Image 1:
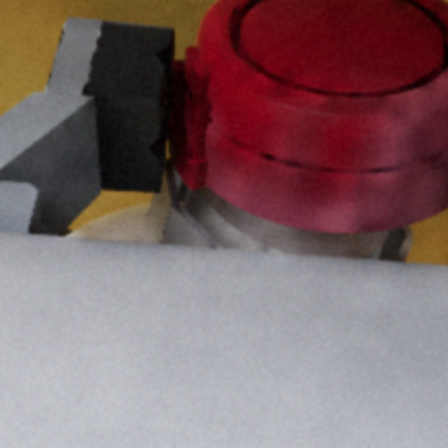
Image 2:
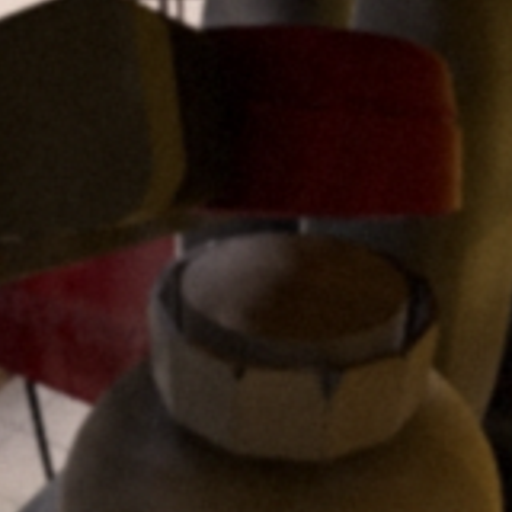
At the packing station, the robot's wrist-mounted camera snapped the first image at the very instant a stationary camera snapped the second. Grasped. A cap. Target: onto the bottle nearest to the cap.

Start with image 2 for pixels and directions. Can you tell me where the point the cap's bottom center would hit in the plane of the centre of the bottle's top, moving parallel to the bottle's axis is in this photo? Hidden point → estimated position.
[280, 279]
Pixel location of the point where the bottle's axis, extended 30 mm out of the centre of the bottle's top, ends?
[302, 54]
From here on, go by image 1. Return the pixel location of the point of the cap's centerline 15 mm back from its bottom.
[333, 54]
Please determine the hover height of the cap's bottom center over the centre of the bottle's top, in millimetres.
11.5 mm
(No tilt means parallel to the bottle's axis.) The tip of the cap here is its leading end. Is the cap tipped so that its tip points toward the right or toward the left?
Its tip points toward the right.
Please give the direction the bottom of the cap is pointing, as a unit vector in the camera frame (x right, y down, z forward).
[-0.08, 0.81, 0.58]
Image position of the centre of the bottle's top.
[294, 193]
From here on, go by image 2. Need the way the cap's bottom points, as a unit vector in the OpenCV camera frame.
[-0.02, 0.99, 0.15]
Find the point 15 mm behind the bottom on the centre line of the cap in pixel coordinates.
[285, 82]
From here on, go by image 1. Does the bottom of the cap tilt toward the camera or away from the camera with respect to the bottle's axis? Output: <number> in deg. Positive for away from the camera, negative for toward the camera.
+7
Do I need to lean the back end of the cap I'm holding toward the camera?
No.
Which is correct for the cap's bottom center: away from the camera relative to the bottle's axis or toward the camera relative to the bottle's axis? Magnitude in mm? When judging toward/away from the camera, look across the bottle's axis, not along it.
Toward, 1.6 mm
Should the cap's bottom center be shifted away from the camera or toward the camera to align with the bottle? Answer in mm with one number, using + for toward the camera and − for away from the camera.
-1.6
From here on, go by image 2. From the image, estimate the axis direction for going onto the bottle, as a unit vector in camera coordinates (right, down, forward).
[0.02, 0.92, 0.40]
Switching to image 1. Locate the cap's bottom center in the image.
[325, 141]
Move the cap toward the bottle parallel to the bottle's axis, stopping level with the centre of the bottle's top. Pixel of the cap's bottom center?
[301, 202]
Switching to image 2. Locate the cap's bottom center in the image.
[282, 199]
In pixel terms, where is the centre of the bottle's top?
[295, 278]
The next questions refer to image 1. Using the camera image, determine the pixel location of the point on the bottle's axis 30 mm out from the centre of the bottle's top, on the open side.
[361, 26]
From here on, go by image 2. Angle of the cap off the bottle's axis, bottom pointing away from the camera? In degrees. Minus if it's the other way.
-15
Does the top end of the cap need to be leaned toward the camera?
Yes
